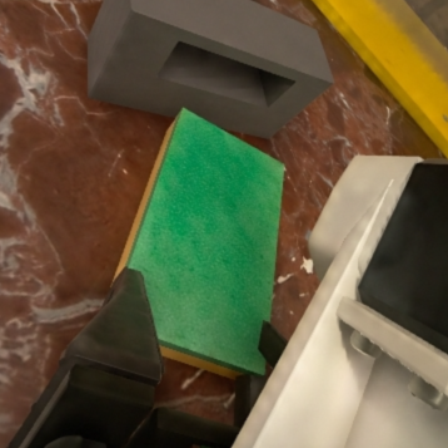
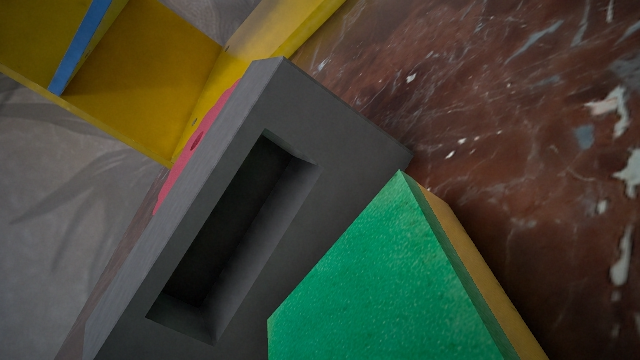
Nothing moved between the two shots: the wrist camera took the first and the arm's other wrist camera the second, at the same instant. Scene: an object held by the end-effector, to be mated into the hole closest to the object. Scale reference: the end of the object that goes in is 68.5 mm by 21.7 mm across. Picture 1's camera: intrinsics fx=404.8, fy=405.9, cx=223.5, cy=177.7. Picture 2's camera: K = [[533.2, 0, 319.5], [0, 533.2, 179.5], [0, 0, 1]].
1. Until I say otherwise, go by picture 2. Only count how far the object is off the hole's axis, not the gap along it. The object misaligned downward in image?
Yes
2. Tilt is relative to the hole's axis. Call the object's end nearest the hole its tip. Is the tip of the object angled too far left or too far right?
Too far right
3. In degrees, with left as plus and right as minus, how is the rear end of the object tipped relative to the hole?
+13°
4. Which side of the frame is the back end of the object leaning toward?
Left
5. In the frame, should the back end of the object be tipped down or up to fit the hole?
up
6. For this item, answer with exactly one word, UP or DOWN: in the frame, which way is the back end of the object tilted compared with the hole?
DOWN
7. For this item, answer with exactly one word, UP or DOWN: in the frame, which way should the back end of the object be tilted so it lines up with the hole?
UP
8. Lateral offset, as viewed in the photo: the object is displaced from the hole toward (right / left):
Right
